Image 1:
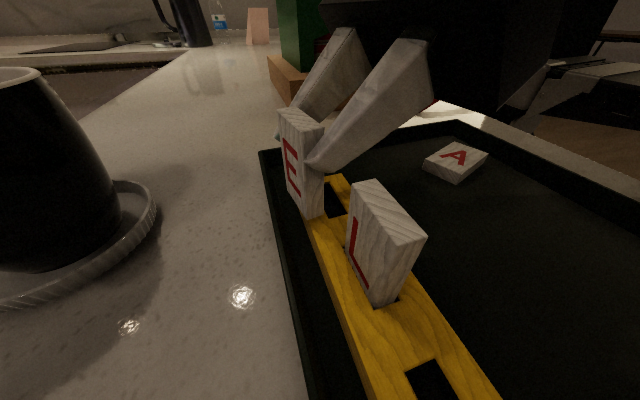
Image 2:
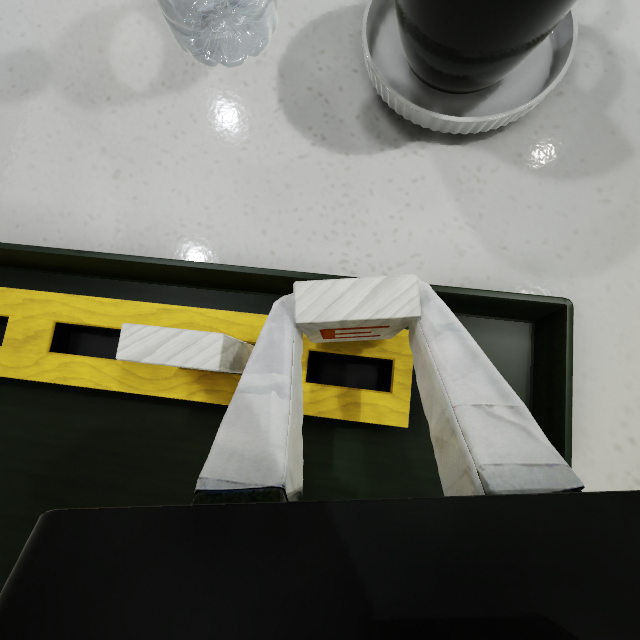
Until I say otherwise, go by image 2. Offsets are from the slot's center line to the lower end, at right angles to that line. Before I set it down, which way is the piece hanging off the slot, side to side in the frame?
Right
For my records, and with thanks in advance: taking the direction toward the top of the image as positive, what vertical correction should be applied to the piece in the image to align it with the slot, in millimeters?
-18 mm
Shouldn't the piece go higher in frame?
No
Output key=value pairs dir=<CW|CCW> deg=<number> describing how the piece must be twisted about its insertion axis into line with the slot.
dir=CW deg=9
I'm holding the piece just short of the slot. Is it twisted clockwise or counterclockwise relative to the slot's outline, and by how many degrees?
Counterclockwise, 9 degrees.
